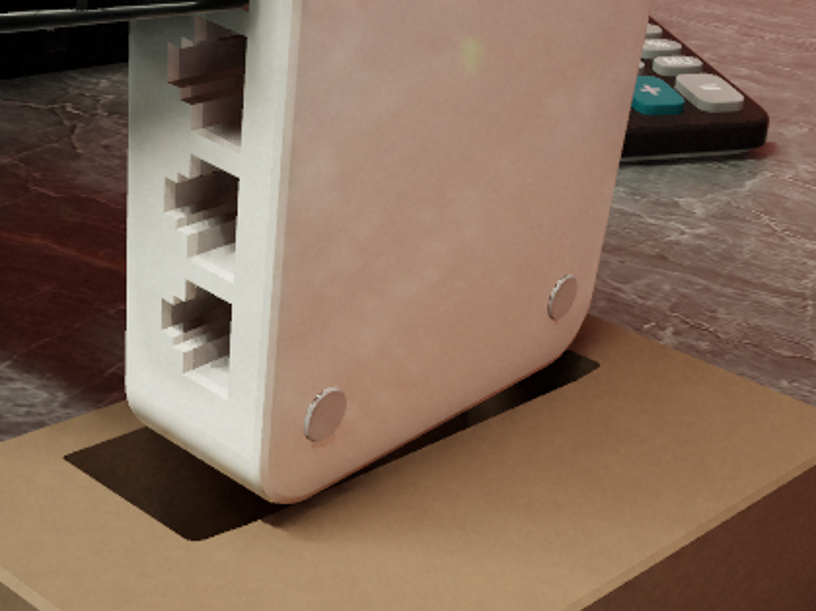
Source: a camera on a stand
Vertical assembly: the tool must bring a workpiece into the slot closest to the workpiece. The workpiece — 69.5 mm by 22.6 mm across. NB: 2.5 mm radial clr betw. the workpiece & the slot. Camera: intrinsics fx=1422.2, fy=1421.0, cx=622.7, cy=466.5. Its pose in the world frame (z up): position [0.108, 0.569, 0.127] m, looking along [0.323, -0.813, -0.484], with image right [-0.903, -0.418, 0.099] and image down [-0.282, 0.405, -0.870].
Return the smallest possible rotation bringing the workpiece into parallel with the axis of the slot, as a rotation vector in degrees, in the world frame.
[1, 6, 0]
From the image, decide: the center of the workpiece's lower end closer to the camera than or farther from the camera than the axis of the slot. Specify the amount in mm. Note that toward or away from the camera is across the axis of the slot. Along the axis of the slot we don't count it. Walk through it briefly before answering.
Leading end at (379, 394), slot at (360, 407)
Gap along the axis ≈ 2.6 mm
Pushed straight in, it lands at (378, 411)
Its miss has a component of 3.4 px closer to the camera
Scale that way ≈ 3.34 px/mm
Offset = 3.4 / 3.34 = 1.0 mm
Final answer: closer, 1.0 mm
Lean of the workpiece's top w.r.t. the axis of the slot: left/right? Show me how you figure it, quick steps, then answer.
Leading end at (379, 394)
50 mm back along its center line: (423, 32)
If it were straight, that would be at (385, 20)
The difference has a component of 36.9 px right
At about 8.55 px/mm, that's 36.9 / 8.55 = 4.3 mm
Its top leans asin(4.3 / 50) = 5° that way, so its leading end points left
Final answer: right
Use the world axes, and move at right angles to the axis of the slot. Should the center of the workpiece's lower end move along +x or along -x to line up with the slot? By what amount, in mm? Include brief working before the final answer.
Move right ≈ -2.5 mm, along [-0.84, -0.55, 0.00]
Move farther from the camera ≈ 1.0 mm, along [0.55, -0.84, 0.00]
x: -2.5 × -0.84 + 1.0 × 0.55 = 2.7 mm
Final answer: +x, 2.7 mm
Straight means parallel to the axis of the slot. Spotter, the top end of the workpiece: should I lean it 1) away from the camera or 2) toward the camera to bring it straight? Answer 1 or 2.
1
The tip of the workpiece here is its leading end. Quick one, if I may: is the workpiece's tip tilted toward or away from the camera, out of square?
Away
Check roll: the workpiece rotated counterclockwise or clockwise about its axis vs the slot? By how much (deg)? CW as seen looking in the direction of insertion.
counterclockwise, 7°
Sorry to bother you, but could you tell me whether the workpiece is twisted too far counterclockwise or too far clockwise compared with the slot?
Counterclockwise
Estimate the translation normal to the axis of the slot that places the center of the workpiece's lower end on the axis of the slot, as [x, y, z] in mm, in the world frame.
[2.7, 0.5, 0.0]
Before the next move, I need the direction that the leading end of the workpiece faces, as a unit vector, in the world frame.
[0.11, -0.01, -0.99]
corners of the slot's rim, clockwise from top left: (58, 457), (475, 309), (608, 366), (198, 546)
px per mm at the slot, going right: 7.4
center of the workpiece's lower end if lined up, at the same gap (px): (360, 390)
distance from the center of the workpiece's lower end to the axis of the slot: 2.7 mm
